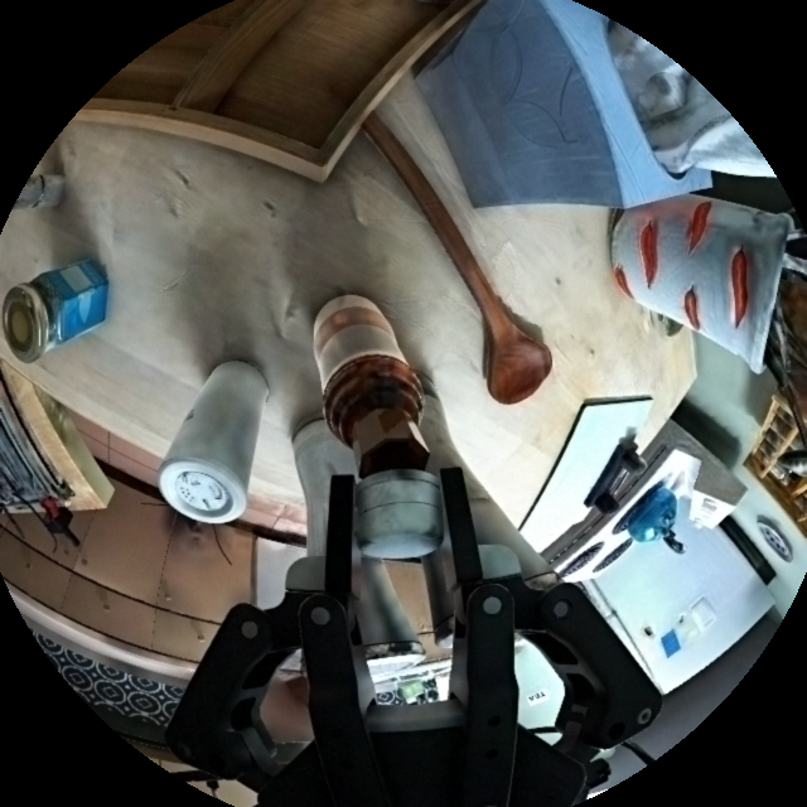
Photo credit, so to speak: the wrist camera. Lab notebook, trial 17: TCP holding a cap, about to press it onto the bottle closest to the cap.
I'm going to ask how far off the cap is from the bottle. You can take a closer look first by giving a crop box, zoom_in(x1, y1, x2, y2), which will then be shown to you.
zoom_in(300, 380, 470, 550)
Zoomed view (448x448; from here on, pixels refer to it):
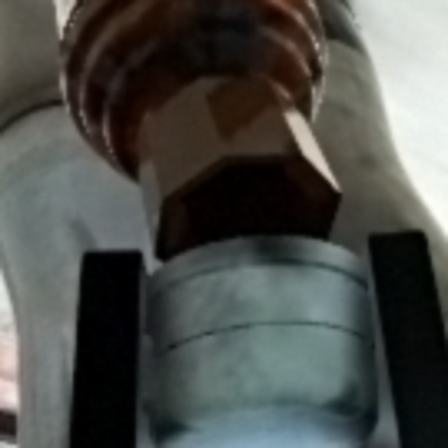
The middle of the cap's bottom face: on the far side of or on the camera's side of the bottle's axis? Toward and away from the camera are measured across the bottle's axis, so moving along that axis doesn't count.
far side
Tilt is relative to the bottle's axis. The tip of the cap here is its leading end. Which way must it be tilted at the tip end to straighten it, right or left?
left
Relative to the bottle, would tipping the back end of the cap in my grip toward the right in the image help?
Yes
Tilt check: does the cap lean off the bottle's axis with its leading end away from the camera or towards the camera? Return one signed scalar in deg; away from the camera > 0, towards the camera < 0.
-11
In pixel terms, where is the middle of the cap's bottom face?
[257, 292]
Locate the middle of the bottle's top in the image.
[248, 226]
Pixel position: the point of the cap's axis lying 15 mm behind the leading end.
[264, 402]
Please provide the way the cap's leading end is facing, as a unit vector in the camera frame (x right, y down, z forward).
[-0.06, -0.72, 0.69]
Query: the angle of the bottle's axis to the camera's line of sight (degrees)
46
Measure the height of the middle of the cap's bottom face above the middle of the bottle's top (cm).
0.39
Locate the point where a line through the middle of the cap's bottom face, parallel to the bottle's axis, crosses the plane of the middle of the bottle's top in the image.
[249, 271]
